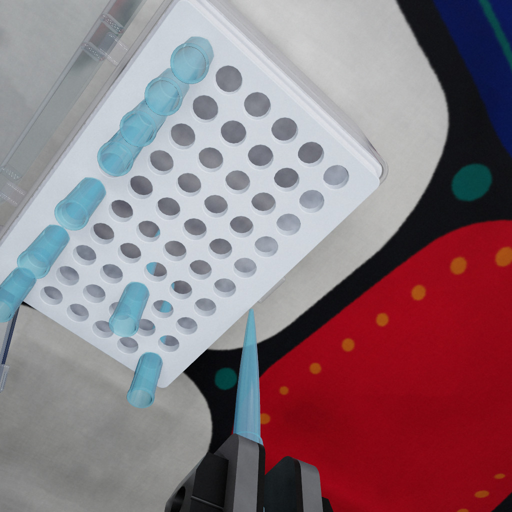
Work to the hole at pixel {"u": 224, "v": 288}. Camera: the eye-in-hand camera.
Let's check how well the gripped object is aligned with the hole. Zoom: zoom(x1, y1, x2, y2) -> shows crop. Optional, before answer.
zoom(190, 260, 310, 380)
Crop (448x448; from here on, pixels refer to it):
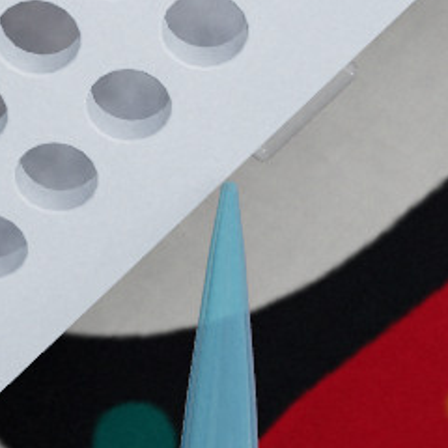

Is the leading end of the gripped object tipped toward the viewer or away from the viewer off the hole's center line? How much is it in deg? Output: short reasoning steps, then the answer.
If it were straight, the gripped object would be seen about 34° from end-on
It's seen about 40° from end-on
Its rear end leans 40 - 34 = 6° away from the viewer, so its leading end points toward the viewer
Answer: 6 deg toward

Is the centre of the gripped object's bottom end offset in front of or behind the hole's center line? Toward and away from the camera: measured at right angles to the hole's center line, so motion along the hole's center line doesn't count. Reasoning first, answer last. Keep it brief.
Leading end at (229,187), hole at (128,106)
Gap along the axis ≈ 3.5 mm
Pushed straight in, it lands at (230,166)
Its miss has a component of 51.3 px away from the viewer
Scale that way ≈ 9.24 px/mm
Offset = 51.3 / 9.24 = 5.6 mm
Answer: behind

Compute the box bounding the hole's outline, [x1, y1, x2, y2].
[86, 71, 169, 141]

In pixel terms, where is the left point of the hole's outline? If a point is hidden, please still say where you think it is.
(86,103)

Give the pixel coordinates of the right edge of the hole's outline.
(170,110)

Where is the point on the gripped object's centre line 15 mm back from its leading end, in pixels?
(224,302)

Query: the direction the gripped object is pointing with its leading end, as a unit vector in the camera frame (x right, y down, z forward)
[0.02, -0.55, 0.83]

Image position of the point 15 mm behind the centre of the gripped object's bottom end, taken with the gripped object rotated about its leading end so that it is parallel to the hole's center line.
(225,288)
